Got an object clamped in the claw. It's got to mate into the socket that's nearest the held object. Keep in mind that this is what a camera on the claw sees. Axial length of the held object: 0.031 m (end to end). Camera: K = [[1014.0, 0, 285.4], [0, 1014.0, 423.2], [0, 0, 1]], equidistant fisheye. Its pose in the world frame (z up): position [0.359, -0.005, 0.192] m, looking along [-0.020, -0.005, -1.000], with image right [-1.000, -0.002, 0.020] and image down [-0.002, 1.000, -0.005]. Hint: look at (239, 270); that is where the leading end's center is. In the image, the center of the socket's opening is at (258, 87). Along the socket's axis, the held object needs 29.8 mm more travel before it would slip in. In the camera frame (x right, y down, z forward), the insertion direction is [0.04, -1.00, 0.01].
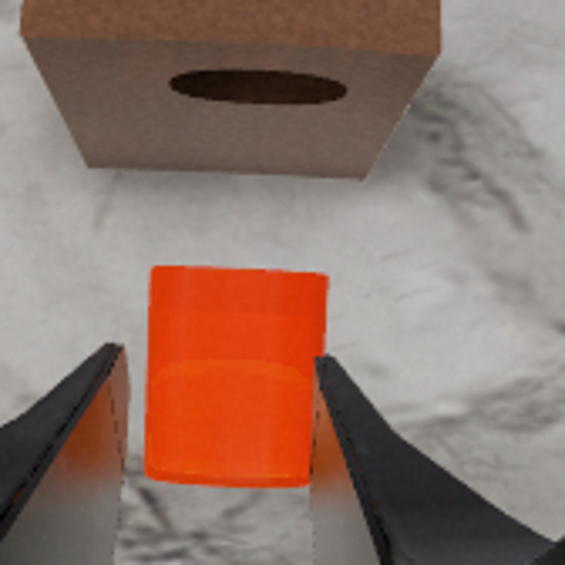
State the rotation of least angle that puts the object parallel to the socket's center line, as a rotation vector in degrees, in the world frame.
[6, 0, 0]

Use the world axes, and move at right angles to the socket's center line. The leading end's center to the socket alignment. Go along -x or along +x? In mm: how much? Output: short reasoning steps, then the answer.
Move right ≈ 1.6 mm, along [-1.00, 0.04, -0.03]
Move farther from the camera ≈ 4.5 mm, along [0.03, 0.00, -1.00]
x: 1.6 × -1.0 + 4.5 × 0.03 = -1.5 mm
Answer: -x, 1.5 mm

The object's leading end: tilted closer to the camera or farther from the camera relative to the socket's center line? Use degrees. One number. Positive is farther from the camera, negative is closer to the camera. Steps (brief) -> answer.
If it were straight, the object would be seen about 81° from end-on
It's seen about 88° from end-on
Its rear end leans 88 - 81 = 7° farther from the camera, so its leading end points closer to the camera
Answer: -7

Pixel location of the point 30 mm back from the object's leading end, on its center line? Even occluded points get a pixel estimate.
(230, 474)

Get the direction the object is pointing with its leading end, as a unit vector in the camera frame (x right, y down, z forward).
[0.05, -0.99, -0.11]

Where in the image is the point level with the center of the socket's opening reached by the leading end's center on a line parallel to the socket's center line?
(248, 77)

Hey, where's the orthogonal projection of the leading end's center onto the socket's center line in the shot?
(250, 275)
